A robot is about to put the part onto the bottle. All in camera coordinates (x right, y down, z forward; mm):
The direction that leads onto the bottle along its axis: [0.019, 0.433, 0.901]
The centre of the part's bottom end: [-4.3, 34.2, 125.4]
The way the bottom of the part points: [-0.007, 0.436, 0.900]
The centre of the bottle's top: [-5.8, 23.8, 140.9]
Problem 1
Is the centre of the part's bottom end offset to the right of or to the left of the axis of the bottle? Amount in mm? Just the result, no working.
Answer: right, 2 mm

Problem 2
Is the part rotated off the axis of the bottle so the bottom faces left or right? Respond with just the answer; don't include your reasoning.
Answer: left

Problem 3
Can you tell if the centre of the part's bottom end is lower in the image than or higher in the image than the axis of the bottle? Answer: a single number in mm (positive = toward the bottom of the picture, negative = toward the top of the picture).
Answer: 16

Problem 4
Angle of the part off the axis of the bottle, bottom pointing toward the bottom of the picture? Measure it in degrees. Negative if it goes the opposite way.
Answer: 0.2
